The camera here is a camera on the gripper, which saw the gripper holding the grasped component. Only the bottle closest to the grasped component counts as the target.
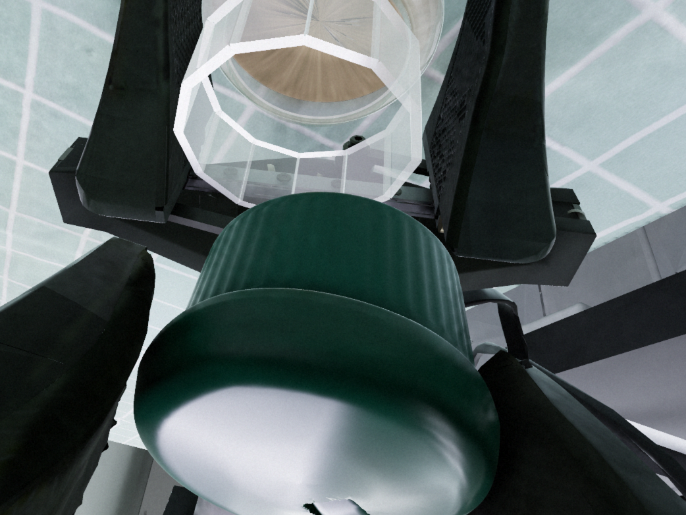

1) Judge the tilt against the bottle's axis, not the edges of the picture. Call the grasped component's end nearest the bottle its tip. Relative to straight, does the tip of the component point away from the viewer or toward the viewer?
away
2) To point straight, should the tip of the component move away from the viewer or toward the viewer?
toward
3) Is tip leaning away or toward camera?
away
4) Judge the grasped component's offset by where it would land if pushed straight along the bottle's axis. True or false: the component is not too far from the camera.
False
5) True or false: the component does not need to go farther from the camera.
True
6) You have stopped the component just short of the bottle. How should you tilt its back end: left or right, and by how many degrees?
Right, 2°
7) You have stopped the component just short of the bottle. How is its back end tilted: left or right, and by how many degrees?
Left, 2°
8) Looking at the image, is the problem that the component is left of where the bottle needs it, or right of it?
It's right of it.
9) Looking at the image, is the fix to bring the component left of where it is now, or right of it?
The fix is to bring it left.
